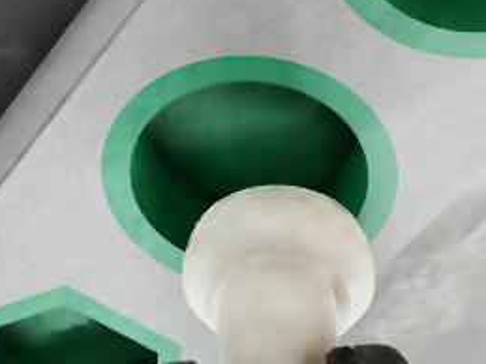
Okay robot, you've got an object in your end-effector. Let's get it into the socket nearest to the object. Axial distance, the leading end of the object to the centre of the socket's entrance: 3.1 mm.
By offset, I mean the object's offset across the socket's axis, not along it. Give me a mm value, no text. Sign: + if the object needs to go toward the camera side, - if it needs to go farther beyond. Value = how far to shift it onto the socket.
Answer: 5.6

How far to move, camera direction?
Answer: 5.6 mm toward the camera.

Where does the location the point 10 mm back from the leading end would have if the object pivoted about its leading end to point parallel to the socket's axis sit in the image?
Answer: [277, 323]

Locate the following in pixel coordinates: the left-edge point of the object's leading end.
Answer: [188, 242]

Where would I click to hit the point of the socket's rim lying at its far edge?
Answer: [246, 268]

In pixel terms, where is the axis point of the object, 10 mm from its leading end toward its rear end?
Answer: [278, 328]

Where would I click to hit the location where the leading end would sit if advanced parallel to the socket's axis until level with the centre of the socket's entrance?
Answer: [278, 223]

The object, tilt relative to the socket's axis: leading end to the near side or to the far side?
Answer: Near side

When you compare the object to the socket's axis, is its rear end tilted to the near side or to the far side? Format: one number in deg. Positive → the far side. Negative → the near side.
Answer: +4

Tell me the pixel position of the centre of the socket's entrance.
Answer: [248, 179]

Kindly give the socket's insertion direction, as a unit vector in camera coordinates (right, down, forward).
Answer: [0.06, -0.46, 0.89]

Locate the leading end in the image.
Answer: [278, 245]

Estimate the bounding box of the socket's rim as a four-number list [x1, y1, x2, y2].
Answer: [129, 80, 368, 268]

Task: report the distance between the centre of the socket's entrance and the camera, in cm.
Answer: 12.0 cm
